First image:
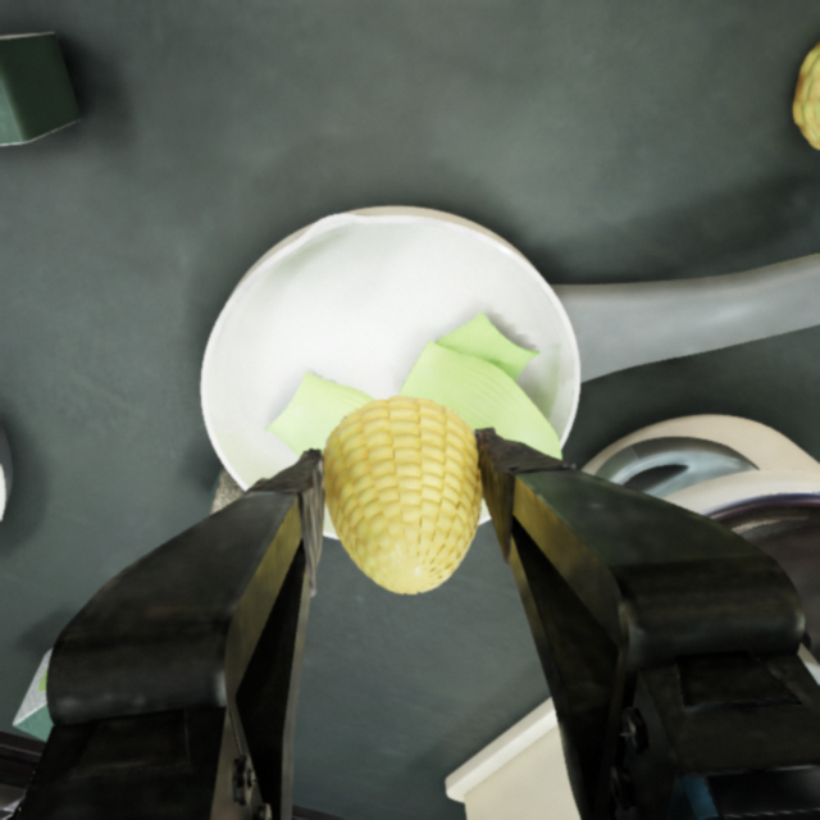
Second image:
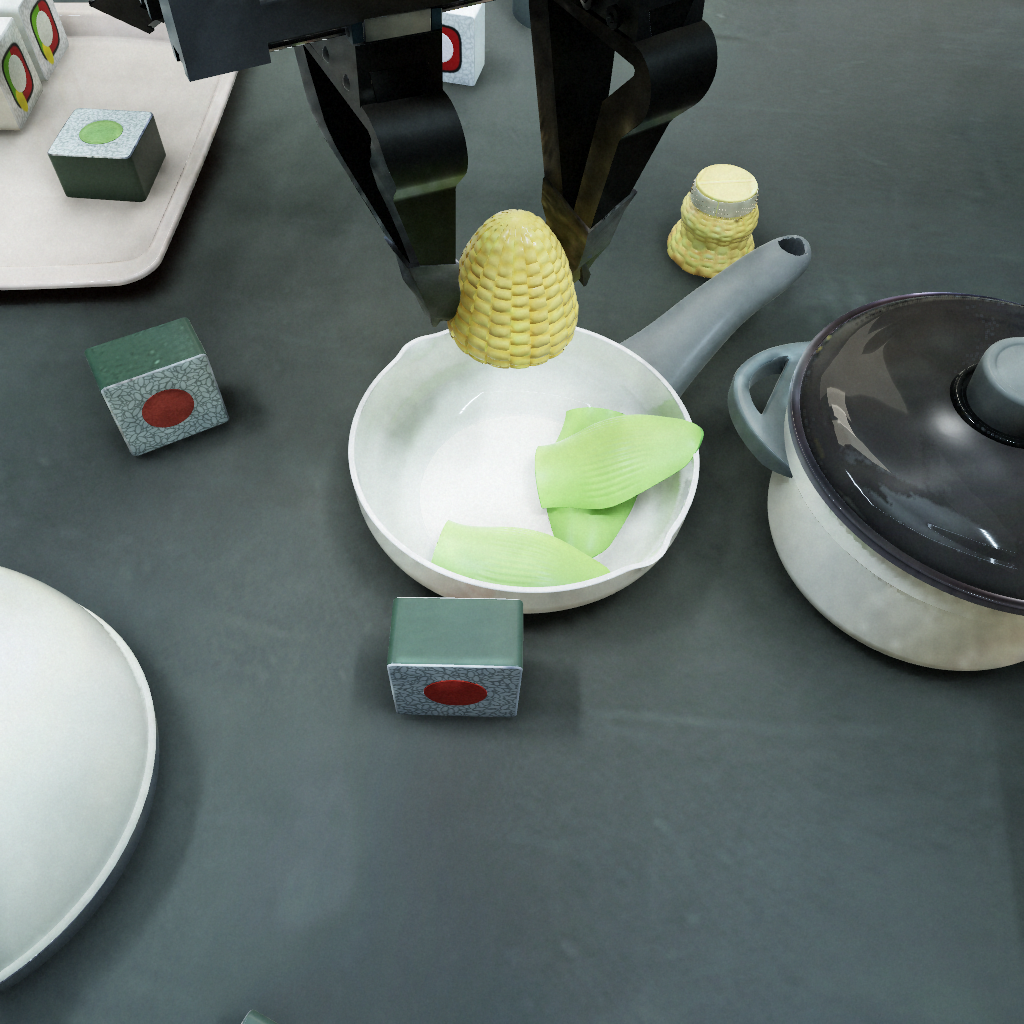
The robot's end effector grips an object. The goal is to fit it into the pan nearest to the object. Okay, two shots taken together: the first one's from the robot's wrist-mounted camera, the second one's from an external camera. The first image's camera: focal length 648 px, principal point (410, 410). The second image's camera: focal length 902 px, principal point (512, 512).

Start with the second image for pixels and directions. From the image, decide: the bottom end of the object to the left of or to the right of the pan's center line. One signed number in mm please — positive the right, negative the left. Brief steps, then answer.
Leading end at (511, 323), pan at (523, 442)
Gap along the axis ≈ 43.3 mm
Pushed straight in, it lands at (508, 418)
Its miss has a component of 16.5 px to the left
Scale that way ≈ 2.98 px/mm
Offset = 16.5 / 2.98 = 5.5 mm
Answer: -5.5

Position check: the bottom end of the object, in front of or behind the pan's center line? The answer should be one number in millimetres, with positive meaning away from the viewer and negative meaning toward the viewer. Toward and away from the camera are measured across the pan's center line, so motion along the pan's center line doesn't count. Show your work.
The second image: leading end at (511, 323), pan at (523, 442)
The first image: leading end at (401, 460), pan at (393, 406)
Let g be the gap along the axis, d the offset away from the second image's camera, and s the offset to the right in the second image
s ≈ -5.5 mm
In the second image it looks 35.1 mm out along the axis: 0.63 g + 0.78 d + 0.01 s = 35.1
In the first image it looks 13.2 mm out along the axis: 0.53 g - 0.71 d + 0.45 s = 13.2
Solving: g = 43.2 mm, d = 10.2 mm
Answer: 10.2

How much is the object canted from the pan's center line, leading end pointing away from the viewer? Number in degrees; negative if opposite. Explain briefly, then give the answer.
Leading end at (511, 323)
30 mm back along its center line: (514, 242)
If it were straight, that would be at (514, 242)
The difference has a component of 0.2 px toward the viewer
At about 2.4 px/mm, that's 0.2 / 2.4 = 0.1 mm
Its rear end leans asin(0.1 / 30) = 0° that way
Answer: 0

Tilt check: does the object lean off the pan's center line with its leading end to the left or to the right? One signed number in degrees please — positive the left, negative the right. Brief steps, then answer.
Leading end at (511, 323)
30 mm back along its center line: (514, 242)
If it were straight, that would be at (514, 242)
The difference has a component of 0.0 px to the left
At about 3.68 px/mm, that's 0.0 / 3.68 = 0.0 mm
Its rear end leans asin(0.0 / 30) = 0° that way
Answer: 0

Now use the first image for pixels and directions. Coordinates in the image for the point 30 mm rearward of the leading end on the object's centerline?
(410, 548)

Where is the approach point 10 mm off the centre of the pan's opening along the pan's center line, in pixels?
(395, 424)

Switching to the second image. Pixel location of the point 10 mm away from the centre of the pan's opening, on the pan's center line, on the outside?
(524, 422)

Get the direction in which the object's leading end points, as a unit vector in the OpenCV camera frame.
[-0.03, 0.57, 0.82]

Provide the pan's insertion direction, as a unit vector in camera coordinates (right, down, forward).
[-0.03, 0.57, 0.82]

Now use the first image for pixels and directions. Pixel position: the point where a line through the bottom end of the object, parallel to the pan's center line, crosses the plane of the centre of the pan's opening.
(393, 373)
